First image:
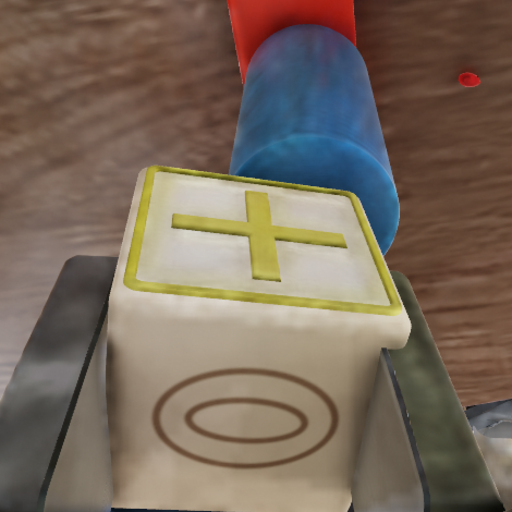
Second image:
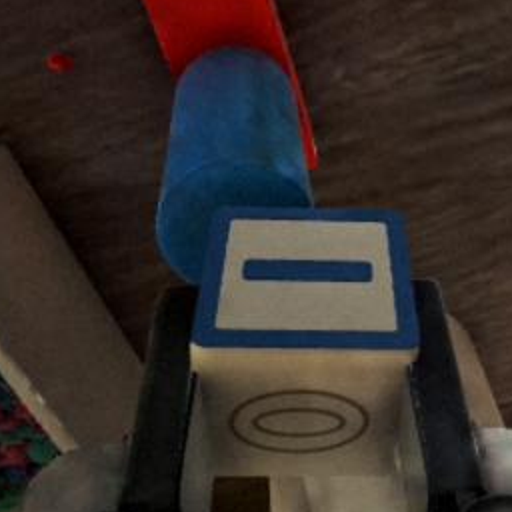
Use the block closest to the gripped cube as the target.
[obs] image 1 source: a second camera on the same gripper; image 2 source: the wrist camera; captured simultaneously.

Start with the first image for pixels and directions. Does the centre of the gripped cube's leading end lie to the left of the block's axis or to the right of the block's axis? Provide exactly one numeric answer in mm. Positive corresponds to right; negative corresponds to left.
-10.9

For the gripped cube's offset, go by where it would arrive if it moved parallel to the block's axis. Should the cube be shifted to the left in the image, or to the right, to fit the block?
It should be shifted to the right.

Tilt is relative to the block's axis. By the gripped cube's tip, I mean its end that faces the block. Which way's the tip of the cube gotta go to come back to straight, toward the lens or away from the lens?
Toward

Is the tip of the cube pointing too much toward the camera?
No

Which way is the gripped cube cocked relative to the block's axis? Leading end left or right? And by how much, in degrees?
left, 4.1°

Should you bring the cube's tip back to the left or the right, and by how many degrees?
The right, 4.1°

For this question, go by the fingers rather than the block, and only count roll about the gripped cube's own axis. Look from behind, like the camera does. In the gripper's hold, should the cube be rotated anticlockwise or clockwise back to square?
It should be rotated anticlockwise by 5.4 degrees.

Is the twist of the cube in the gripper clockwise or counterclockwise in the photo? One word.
clockwise
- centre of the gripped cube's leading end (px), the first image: (238, 273)
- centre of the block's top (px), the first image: (311, 222)
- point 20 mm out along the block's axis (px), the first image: (314, 299)
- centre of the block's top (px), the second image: (237, 233)
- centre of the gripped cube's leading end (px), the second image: (302, 278)
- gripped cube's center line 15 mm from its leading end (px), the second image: (304, 345)
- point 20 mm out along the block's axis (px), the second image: (238, 300)
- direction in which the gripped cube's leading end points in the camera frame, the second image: [-0.04, -0.64, 0.77]
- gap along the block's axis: 15.4 mm
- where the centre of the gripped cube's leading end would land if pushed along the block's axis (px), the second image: (296, 229)
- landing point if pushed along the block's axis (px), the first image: (245, 216)
